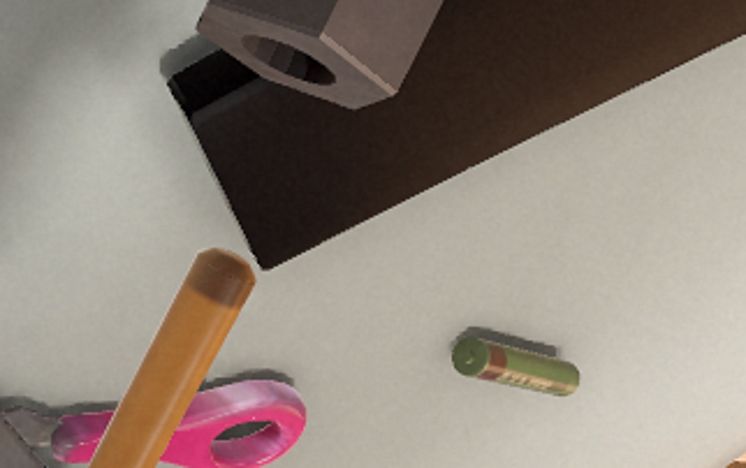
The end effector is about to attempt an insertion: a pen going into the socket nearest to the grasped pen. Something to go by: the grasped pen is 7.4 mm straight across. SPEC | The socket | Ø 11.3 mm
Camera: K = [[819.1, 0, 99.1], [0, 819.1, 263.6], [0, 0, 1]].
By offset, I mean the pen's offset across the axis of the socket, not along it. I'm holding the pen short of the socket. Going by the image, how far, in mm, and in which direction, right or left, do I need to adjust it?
4 mm, left
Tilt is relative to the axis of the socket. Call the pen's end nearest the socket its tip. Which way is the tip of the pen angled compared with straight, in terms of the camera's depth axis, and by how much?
Toward the camera, 15°
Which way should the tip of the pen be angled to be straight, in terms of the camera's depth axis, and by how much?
Away from the camera, 15°
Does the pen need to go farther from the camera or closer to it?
Closer to the camera, by 2 mm.
